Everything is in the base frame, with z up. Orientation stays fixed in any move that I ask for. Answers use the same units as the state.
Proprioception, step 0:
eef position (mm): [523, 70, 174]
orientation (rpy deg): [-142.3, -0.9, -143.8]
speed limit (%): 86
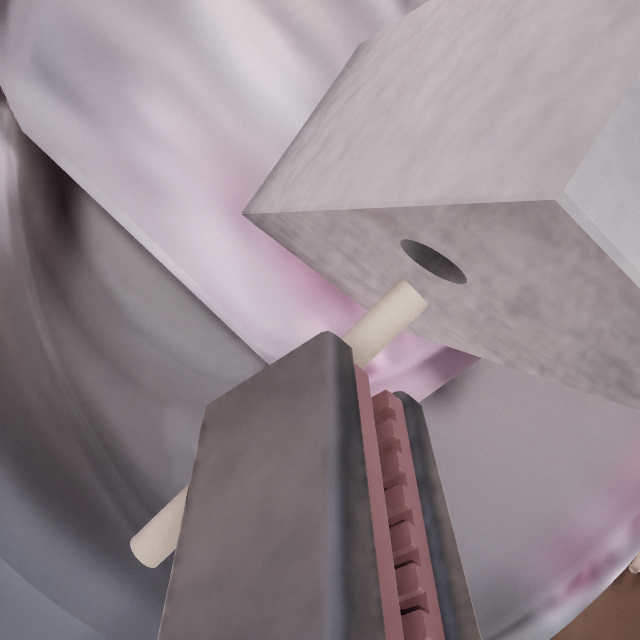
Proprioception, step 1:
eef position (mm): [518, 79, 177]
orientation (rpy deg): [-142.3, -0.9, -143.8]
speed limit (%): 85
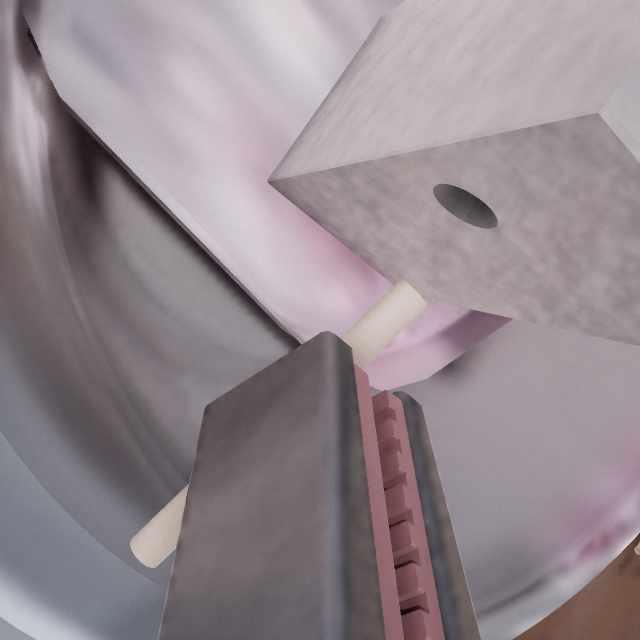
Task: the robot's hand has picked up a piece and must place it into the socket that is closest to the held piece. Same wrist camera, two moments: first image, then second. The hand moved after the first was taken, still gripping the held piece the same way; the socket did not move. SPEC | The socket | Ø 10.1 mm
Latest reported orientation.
[-142.3, -0.9, -143.8]
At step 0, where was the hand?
[523, 70, 174]
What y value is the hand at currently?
79
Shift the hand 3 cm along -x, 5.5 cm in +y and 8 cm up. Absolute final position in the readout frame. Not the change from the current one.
[488, 134, 257]
